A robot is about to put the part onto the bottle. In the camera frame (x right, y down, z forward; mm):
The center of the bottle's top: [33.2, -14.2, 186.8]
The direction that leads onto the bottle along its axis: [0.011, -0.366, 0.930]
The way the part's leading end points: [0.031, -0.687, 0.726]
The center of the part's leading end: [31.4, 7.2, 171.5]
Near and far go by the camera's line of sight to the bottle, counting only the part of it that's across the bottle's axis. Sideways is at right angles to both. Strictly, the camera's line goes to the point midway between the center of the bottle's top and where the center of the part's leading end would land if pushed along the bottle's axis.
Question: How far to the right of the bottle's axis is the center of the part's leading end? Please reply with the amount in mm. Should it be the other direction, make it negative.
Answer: -7.7

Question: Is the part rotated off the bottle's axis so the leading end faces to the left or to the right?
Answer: right

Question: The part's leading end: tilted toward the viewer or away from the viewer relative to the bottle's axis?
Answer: toward

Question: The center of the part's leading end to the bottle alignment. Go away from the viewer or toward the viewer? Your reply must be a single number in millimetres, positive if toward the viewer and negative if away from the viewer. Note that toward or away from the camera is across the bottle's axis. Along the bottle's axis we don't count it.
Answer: 12.2
